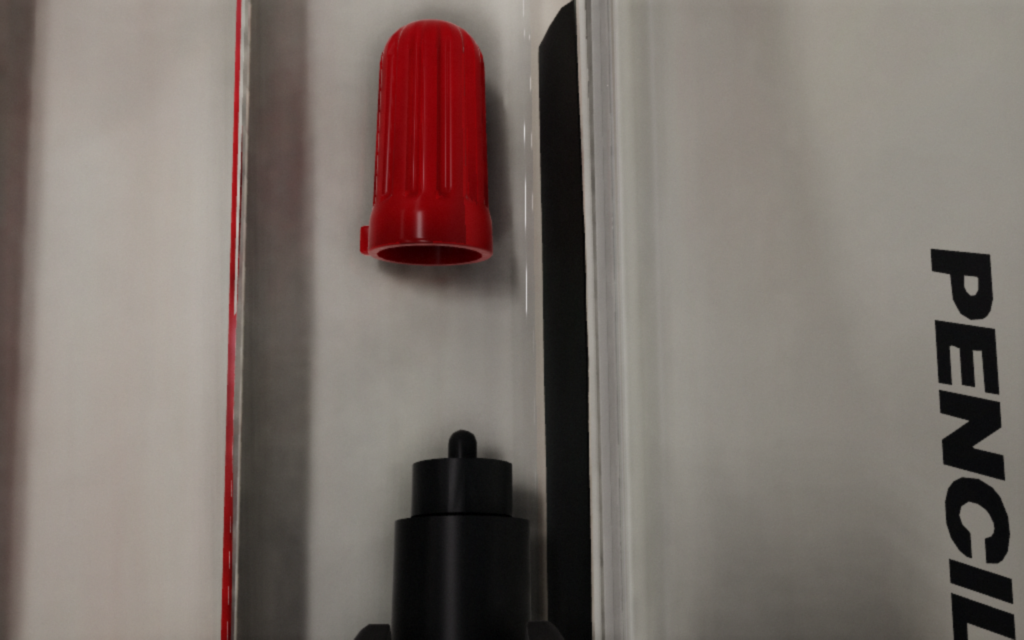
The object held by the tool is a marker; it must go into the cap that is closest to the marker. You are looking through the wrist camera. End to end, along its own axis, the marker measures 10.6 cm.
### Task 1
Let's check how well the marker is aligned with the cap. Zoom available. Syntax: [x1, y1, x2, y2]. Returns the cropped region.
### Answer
[230, 110, 760, 640]
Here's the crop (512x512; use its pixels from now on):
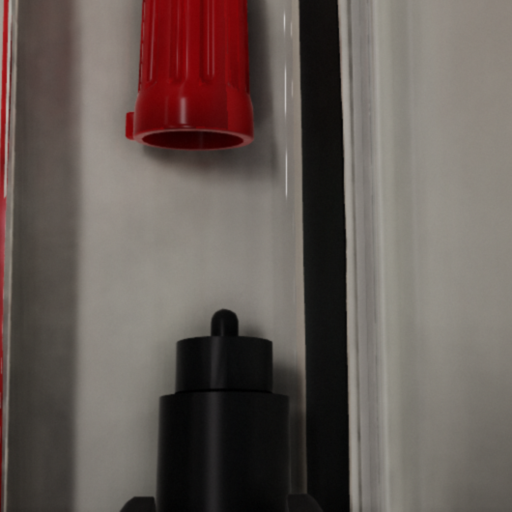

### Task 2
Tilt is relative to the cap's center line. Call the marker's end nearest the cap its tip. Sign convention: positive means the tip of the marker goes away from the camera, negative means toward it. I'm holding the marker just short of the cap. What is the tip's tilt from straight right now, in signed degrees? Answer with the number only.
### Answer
12

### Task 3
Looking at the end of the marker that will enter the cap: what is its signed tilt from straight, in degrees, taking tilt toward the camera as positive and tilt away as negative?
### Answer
-12°

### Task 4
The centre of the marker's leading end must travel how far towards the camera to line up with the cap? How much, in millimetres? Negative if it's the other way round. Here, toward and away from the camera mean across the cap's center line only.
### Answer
-2.3

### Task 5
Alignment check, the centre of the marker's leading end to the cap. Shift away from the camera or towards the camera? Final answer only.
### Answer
away

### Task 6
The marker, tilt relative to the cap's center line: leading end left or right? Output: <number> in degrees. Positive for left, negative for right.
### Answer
0

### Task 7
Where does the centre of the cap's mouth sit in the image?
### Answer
[193, 140]

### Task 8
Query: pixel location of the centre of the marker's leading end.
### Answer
[224, 308]

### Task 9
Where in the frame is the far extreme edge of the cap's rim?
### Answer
[194, 149]

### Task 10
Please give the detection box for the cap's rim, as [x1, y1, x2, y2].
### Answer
[141, 130, 242, 149]

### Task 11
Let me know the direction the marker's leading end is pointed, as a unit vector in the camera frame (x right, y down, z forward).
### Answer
[-0.01, -0.95, 0.31]

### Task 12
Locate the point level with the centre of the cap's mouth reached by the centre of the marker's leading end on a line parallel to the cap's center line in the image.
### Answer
[225, 138]
